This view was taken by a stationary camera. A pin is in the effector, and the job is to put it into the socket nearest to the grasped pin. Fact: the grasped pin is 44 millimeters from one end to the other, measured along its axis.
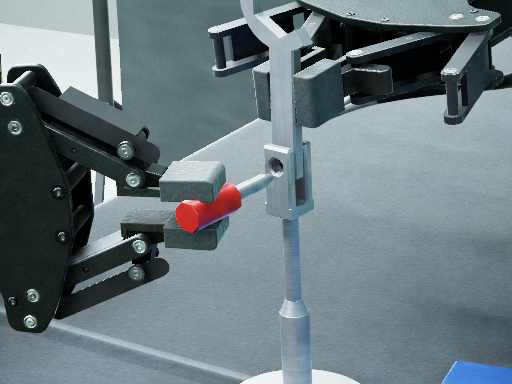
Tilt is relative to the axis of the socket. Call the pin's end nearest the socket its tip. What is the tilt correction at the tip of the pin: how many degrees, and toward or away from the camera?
2° toward the camera
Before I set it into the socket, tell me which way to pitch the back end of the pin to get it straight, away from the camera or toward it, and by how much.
Away from the camera by 2°
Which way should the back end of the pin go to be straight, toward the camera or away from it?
Away from the camera, by 2°.
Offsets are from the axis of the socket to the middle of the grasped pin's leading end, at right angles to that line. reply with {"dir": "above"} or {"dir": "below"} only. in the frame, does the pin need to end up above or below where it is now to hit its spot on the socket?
{"dir": "above"}
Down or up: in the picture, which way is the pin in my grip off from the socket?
down
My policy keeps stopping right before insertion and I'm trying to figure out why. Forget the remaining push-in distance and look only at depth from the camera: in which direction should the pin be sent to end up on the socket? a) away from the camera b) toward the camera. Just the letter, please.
a
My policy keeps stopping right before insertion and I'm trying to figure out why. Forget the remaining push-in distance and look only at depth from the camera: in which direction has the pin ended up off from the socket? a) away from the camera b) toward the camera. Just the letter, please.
b
